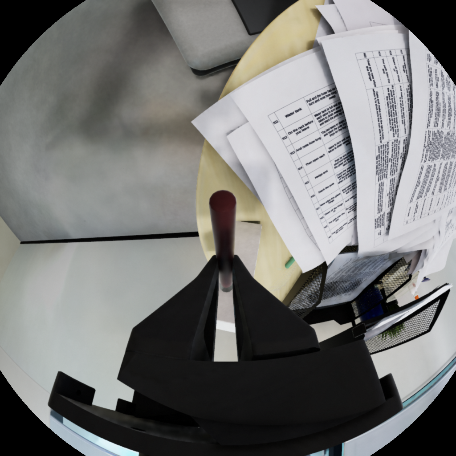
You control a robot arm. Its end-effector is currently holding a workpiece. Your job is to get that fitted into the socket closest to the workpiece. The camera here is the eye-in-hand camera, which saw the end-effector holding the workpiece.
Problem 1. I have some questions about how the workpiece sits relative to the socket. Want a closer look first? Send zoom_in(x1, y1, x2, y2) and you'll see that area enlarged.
zoom_in(180, 240, 280, 340)
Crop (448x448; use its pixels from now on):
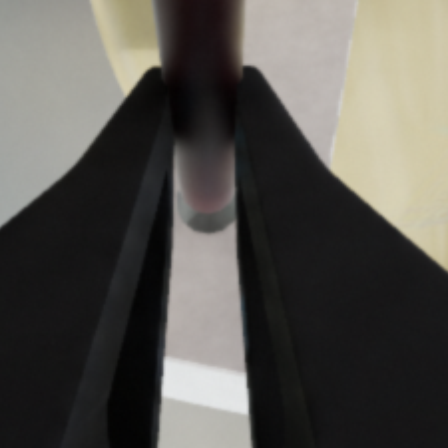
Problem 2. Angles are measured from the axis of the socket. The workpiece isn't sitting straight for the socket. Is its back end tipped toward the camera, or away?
Toward
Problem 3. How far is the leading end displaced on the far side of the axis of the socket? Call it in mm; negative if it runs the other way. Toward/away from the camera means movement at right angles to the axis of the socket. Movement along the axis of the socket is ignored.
-4.3
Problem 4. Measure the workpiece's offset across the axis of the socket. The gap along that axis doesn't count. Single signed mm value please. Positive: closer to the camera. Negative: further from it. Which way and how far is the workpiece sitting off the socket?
4.3
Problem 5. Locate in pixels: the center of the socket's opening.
[208, 201]
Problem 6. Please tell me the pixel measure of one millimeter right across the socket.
4.9
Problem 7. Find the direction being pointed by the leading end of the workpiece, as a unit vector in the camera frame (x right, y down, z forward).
[0.01, 0.57, 0.82]
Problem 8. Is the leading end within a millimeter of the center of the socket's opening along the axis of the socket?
no
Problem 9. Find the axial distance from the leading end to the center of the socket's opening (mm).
15.5
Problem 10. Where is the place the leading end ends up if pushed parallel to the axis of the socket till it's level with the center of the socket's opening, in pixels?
[210, 220]
